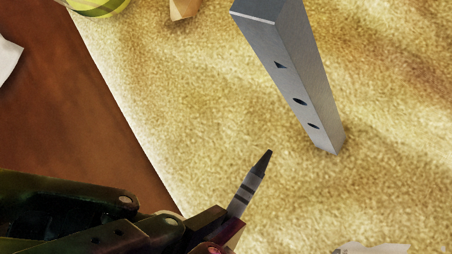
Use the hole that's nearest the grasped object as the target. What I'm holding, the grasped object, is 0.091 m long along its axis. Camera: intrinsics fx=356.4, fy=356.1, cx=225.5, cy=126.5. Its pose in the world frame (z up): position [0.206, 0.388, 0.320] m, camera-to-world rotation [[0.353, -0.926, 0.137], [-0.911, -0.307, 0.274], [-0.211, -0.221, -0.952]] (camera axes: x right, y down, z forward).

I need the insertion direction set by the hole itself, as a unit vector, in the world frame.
[0.99, -0.12, 0.00]
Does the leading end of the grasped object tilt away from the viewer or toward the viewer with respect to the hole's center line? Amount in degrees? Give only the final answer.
Away, 3.8 degrees
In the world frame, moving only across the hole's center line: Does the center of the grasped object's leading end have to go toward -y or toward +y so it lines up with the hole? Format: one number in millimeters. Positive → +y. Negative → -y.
-2.3
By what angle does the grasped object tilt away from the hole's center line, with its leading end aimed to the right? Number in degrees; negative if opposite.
4.1
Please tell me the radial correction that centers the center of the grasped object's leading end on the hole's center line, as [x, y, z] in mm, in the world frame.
[-0.3, -2.3, 0.7]
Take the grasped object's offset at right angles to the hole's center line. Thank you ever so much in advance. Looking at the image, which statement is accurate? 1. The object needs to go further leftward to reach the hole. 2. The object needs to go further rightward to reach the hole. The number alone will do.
2
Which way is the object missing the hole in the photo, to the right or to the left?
It's missing it to the left.
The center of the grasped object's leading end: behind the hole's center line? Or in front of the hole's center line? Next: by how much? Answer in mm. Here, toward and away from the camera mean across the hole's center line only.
Behind, 1.1 mm
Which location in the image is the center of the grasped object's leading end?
(271, 149)
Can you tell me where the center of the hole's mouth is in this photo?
(299, 101)
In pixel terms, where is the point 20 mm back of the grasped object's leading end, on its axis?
(250, 184)
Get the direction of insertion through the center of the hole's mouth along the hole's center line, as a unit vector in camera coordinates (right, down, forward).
[0.46, -0.88, 0.10]
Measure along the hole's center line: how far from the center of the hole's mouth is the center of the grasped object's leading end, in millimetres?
27.8 mm
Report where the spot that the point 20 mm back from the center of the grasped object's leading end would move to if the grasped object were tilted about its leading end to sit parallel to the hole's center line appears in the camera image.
(252, 186)
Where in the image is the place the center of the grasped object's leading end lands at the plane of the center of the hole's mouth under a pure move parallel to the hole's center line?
(295, 100)
